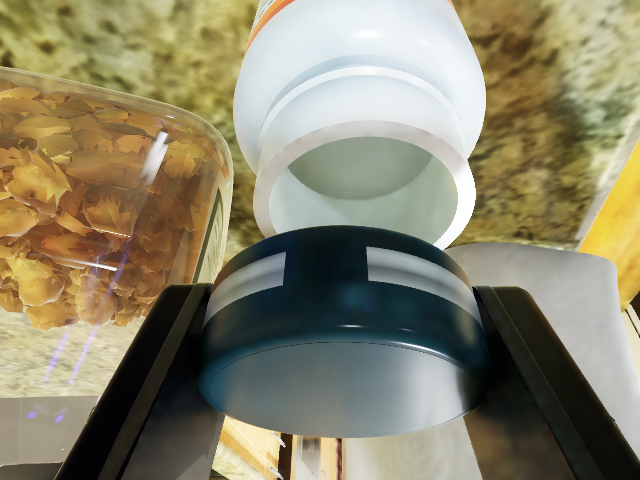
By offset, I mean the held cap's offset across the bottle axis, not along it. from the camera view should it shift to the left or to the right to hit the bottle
to the right
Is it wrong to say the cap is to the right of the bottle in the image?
Yes
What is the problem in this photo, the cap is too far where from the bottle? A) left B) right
A
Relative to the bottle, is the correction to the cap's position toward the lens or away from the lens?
Toward the lens
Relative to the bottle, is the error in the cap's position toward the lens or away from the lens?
Away from the lens
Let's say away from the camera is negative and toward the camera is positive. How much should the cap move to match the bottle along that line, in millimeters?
+5.2 mm
